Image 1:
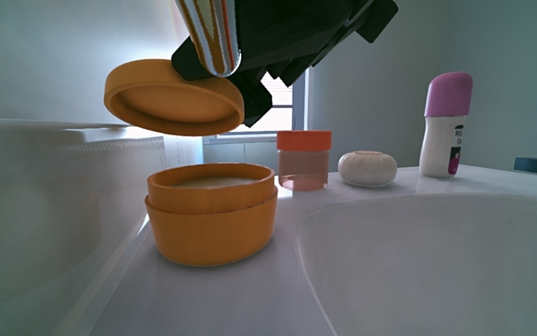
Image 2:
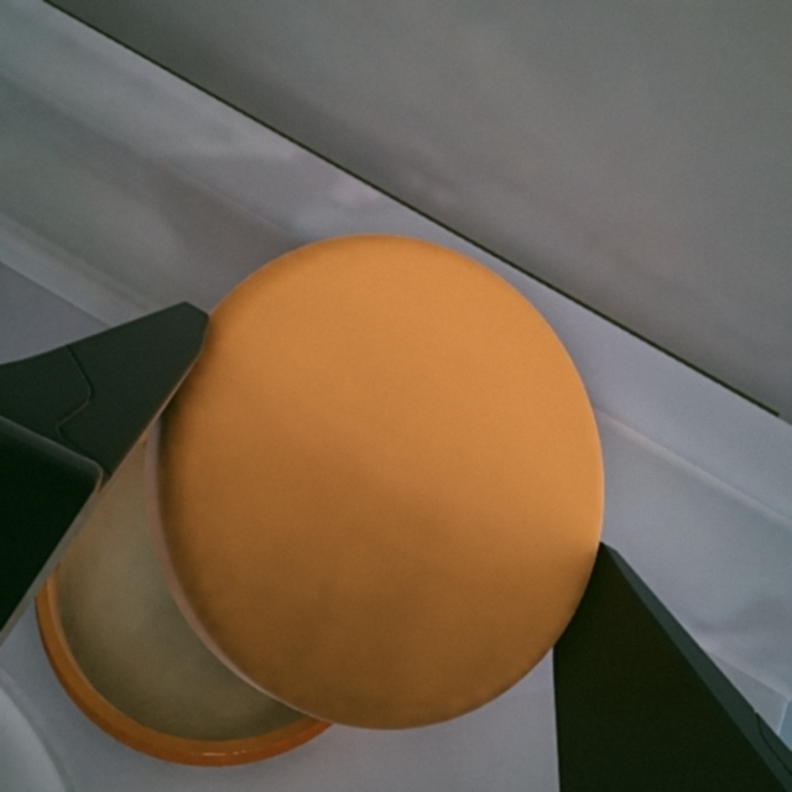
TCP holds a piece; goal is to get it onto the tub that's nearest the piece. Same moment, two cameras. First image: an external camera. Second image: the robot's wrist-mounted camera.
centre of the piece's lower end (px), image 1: (182, 117)
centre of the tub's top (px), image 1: (215, 172)
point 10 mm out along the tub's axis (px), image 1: (214, 154)
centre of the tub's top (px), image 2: (229, 555)
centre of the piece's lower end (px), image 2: (380, 475)
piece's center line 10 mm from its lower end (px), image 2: (409, 469)
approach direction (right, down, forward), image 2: [-0.19, 0.40, 0.90]
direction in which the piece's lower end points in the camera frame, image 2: [-0.45, 0.16, 0.88]
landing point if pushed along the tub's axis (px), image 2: (353, 525)
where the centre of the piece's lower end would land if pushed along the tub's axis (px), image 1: (186, 168)
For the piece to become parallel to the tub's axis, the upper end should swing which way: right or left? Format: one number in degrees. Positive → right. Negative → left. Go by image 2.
-16
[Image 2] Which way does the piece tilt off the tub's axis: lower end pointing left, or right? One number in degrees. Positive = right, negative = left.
-16
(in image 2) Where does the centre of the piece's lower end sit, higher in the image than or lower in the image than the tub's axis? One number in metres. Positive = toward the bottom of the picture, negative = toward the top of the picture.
-0.0070
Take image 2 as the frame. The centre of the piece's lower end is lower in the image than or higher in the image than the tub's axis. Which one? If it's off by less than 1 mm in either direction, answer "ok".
higher
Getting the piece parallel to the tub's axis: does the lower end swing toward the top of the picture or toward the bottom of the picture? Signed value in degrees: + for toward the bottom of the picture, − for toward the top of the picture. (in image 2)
12
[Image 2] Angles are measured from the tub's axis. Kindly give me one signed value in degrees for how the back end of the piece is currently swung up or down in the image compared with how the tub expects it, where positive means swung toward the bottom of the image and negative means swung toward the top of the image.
+12°
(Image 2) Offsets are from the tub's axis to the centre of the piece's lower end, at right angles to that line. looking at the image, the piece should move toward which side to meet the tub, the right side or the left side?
the left side
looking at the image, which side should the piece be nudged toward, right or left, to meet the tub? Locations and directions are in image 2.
left
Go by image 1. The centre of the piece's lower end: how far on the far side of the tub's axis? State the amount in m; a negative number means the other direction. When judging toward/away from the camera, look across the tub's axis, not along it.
0.0177
